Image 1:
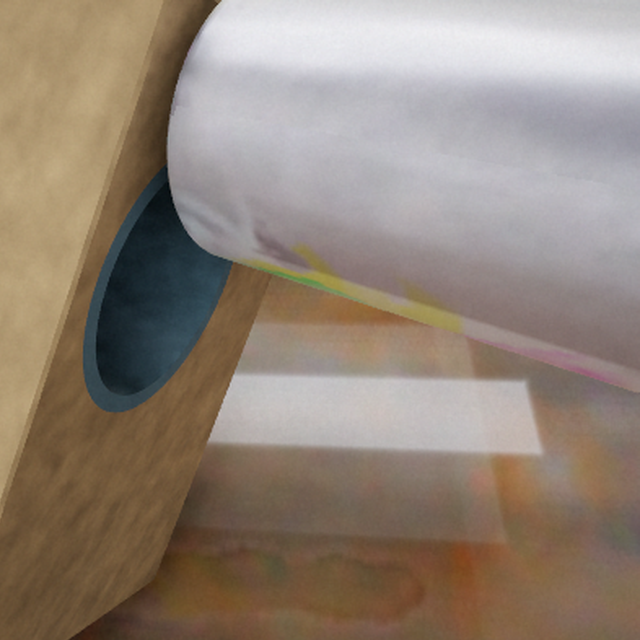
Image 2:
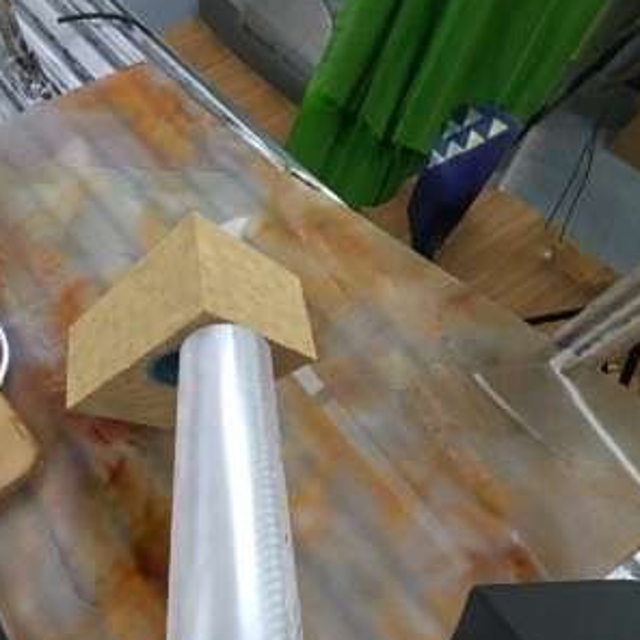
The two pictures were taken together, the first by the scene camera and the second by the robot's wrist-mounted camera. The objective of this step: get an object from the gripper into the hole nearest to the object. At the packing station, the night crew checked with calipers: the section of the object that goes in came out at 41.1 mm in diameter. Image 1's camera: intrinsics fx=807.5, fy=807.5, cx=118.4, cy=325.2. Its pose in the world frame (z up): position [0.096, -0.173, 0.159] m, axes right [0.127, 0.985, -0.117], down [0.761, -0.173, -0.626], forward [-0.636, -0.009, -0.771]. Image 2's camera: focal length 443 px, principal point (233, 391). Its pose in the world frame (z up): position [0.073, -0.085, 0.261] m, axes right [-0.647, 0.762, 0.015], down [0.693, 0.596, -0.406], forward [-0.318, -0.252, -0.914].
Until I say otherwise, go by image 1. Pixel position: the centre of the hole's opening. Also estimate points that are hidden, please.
(171, 281)
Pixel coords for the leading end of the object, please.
(253, 122)
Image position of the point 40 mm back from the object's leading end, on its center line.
(531, 173)
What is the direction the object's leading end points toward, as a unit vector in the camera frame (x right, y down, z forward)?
[-0.72, -0.31, 0.63]
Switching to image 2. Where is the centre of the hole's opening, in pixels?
(194, 369)
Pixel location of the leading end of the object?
(225, 354)
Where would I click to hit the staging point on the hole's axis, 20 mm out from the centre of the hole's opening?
(197, 405)
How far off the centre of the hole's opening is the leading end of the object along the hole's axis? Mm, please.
6.5 mm
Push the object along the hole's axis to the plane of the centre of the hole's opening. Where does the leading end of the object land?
(223, 342)
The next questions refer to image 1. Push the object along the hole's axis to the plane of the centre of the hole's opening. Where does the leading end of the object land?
(216, 110)
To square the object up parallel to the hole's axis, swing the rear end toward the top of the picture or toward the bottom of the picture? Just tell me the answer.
down
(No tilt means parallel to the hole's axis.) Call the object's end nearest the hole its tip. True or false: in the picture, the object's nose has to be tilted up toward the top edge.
True
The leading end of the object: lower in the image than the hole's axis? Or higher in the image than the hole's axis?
higher
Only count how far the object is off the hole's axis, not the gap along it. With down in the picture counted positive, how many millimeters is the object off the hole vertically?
-27.6 mm
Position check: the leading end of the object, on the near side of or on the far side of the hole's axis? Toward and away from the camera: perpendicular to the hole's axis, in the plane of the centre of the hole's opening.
near side
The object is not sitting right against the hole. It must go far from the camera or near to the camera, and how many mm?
Far from the camera, by 7.6 mm.
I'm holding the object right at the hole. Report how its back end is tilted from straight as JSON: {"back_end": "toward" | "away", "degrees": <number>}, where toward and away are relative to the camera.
{"back_end": "toward", "degrees": 12.1}
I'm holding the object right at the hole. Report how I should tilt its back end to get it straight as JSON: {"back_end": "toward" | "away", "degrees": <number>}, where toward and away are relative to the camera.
{"back_end": "away", "degrees": 12.1}
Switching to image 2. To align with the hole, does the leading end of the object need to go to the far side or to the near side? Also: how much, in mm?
far side, 23.9 mm
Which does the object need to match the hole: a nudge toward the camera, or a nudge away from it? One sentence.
It needs a nudge away from the camera.
